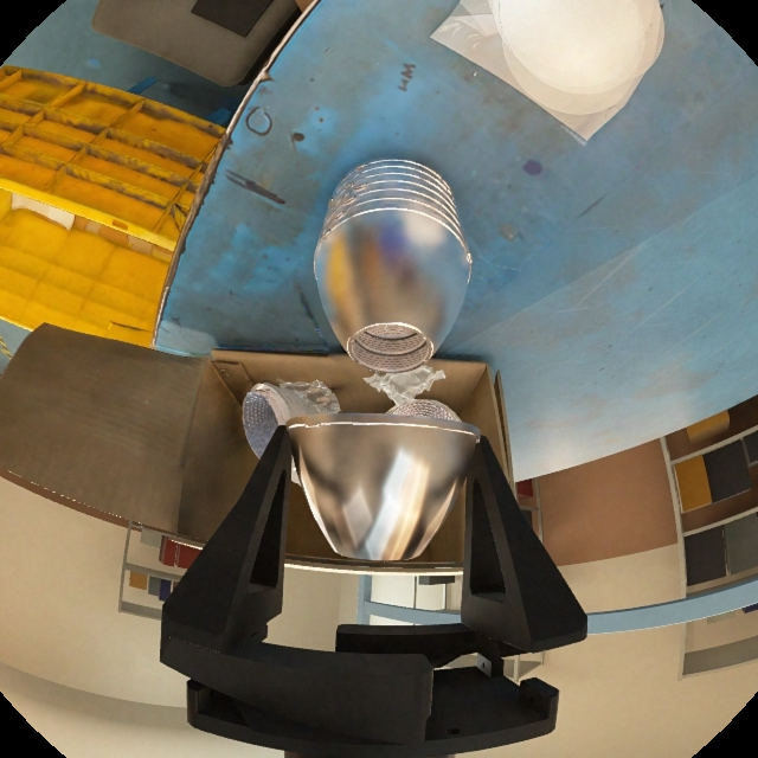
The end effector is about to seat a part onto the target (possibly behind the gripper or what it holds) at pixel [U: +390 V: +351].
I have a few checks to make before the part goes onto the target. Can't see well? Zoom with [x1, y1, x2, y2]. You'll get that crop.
[240, 300, 580, 640]
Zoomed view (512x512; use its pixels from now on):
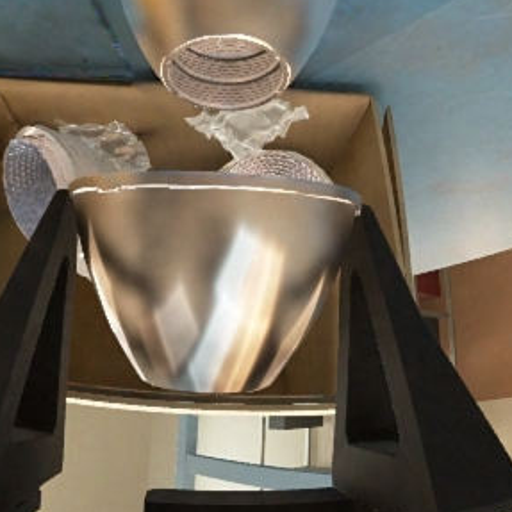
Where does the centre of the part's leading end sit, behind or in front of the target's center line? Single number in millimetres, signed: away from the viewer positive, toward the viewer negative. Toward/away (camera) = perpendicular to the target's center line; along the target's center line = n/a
15.0
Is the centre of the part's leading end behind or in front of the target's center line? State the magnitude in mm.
15.0 mm behind
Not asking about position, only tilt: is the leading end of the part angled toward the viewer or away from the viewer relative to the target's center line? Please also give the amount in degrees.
14 deg toward
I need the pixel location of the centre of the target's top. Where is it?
x=225, y=77
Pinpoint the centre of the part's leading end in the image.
x=214, y=198
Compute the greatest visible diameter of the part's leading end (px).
293
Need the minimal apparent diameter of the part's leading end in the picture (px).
41
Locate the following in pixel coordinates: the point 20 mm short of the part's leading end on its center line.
x=211, y=279
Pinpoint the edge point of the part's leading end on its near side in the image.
x=214, y=171
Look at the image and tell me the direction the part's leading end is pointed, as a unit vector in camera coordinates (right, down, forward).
[0.05, -0.96, 0.28]
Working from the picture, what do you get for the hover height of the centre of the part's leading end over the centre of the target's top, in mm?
25.7
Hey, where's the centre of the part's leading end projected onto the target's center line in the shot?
x=222, y=173
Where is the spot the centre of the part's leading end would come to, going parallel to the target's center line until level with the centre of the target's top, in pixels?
x=218, y=109
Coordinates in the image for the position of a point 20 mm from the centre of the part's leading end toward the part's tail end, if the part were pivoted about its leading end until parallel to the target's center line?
x=211, y=277
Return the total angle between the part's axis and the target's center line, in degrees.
14
